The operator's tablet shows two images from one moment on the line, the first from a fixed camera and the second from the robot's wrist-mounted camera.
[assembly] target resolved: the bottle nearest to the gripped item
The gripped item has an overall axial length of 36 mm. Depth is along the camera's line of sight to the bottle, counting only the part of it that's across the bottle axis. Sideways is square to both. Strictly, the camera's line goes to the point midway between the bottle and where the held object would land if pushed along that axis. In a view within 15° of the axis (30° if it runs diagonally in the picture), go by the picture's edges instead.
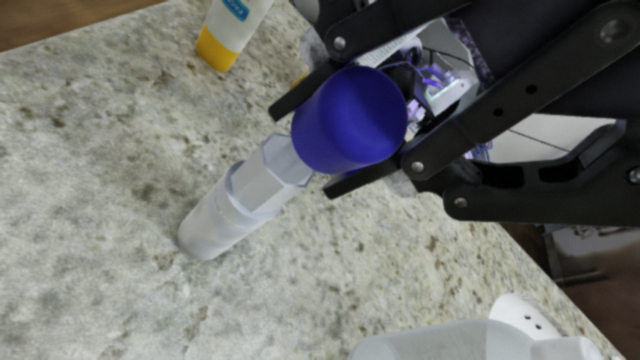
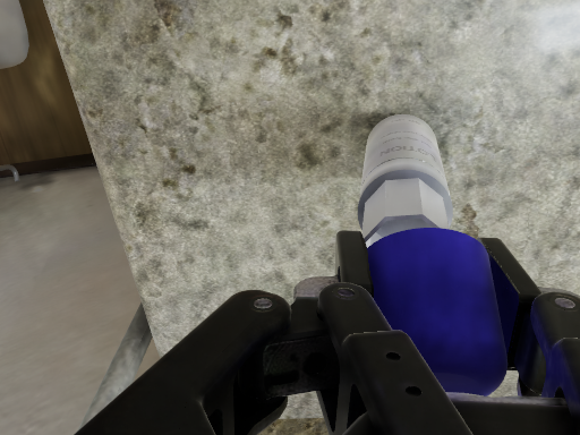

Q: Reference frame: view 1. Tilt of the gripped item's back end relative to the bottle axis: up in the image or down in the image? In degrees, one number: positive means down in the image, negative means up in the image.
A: 5
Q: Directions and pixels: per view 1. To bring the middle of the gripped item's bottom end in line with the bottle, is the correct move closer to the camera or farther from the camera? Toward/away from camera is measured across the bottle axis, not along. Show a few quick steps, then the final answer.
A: View 1: leading end at [329, 134], bottle at [289, 159]
View 2: leading end at [422, 266], bottle at [406, 255]
Let g be the gap along the axis, d the offset away from view 1's camera, and s the offset downward in view 1
s ≈ 3.2 mm
In view 1 it looks 20.9 mm out along the axis: 0.72 g + 0.7 d - 0.01 s = 20.9
In view 2 it looks 3.4 mm out along the axis: 0.47 g - 0.87 d + 0.12 s = 3.4
Solving: g = 21.3 mm, d = 8.0 mm
Final answer: Closer
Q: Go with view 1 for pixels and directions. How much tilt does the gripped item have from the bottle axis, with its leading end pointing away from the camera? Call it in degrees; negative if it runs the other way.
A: 27
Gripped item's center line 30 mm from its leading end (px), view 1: [364, 114]
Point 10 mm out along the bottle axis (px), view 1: [301, 148]
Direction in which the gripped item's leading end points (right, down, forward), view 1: [-0.38, 0.09, 0.92]
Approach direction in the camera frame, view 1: [-0.61, 0.43, 0.67]
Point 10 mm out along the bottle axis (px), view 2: [407, 270]
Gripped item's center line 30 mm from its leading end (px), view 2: [432, 366]
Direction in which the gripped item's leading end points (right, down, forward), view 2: [0.06, -0.78, 0.62]
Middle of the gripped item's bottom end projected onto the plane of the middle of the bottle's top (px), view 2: [418, 233]
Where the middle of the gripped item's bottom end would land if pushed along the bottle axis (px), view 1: [302, 157]
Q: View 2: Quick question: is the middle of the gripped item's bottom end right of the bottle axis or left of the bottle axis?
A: Right
